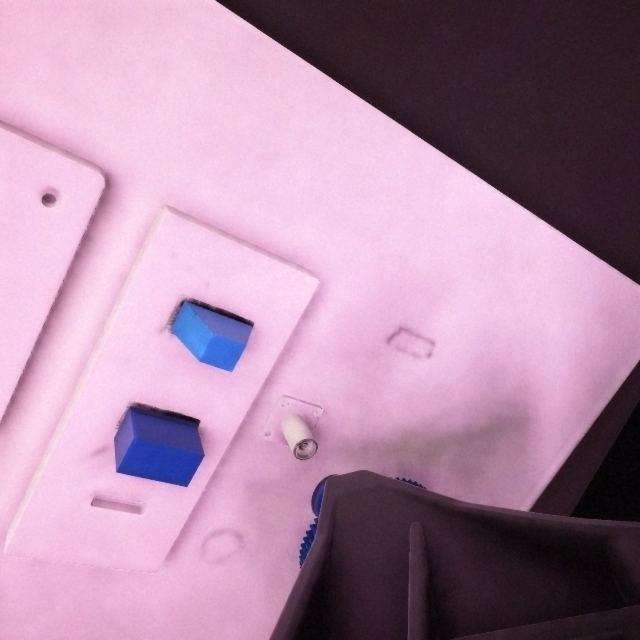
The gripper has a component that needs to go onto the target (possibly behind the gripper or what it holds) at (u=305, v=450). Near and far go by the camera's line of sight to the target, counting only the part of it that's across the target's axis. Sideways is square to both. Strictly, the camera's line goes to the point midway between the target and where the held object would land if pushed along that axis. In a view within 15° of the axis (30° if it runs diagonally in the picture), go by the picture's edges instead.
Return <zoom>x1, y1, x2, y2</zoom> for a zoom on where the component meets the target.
<zoom>260, 400, 380, 520</zoom>
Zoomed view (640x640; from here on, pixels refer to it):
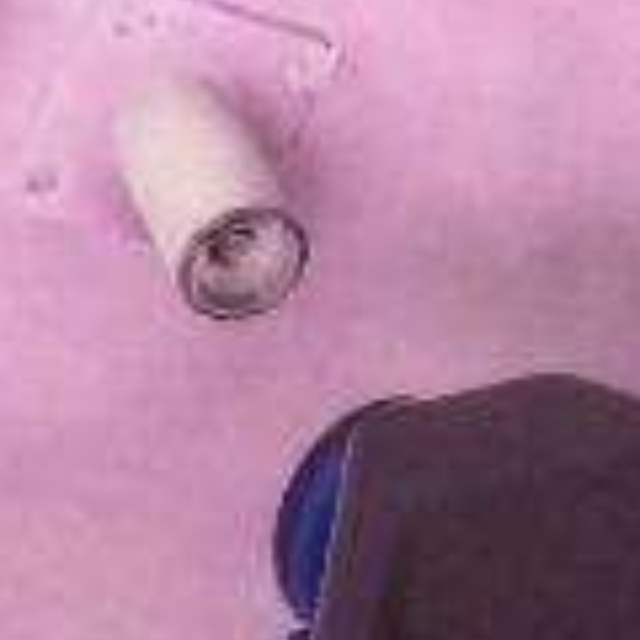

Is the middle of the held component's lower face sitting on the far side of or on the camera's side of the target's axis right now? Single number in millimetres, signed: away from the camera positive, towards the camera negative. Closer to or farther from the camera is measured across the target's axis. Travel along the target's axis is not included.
0

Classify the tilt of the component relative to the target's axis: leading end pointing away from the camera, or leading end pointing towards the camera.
away

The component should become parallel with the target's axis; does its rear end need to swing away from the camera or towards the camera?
away

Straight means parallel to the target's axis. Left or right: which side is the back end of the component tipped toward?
Right

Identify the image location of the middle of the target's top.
(244, 268)

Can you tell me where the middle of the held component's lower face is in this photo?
(371, 515)

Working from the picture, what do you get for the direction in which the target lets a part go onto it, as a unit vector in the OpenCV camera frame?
[-0.34, -0.42, 0.84]

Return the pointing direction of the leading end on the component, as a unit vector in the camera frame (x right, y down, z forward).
[-0.57, -0.12, 0.81]

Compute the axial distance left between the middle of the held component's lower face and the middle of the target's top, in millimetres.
22 mm

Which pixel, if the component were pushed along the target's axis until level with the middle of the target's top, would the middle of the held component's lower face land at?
(245, 273)
